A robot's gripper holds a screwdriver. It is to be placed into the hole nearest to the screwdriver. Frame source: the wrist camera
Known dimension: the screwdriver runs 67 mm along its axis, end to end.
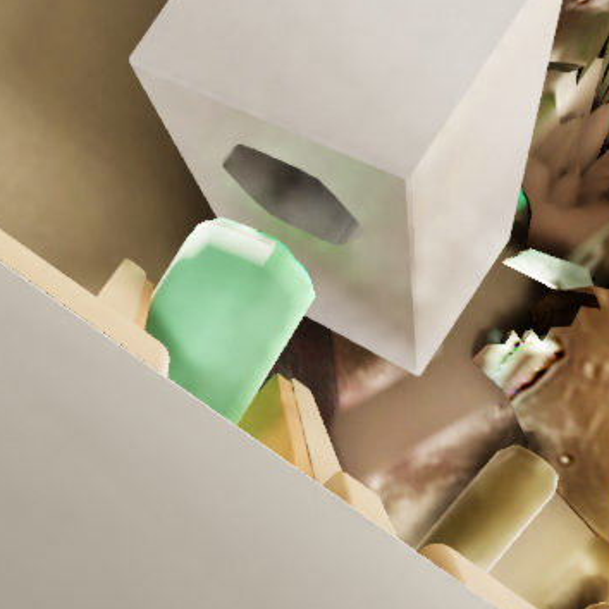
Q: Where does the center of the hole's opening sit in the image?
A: (290, 197)
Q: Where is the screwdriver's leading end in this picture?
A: (258, 252)
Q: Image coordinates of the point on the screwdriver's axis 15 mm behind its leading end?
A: (213, 324)
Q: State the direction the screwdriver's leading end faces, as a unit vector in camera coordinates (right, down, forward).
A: [0.53, -0.82, 0.23]
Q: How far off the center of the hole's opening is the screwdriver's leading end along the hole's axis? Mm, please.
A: 6 mm
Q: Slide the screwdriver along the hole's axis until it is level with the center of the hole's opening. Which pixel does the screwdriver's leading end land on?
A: (278, 222)
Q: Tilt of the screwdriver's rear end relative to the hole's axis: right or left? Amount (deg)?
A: 2 degrees right
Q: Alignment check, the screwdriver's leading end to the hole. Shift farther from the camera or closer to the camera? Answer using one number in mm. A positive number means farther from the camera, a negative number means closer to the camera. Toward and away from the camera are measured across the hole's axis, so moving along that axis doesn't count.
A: -14
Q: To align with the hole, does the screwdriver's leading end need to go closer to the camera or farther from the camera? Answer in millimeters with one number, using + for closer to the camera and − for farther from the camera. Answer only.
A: 14
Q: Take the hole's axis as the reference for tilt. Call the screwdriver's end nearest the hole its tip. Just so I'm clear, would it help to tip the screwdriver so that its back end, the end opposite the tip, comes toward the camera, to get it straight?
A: No
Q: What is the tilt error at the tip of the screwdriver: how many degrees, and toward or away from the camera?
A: 11° away from the camera
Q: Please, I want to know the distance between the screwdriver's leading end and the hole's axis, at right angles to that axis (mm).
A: 14
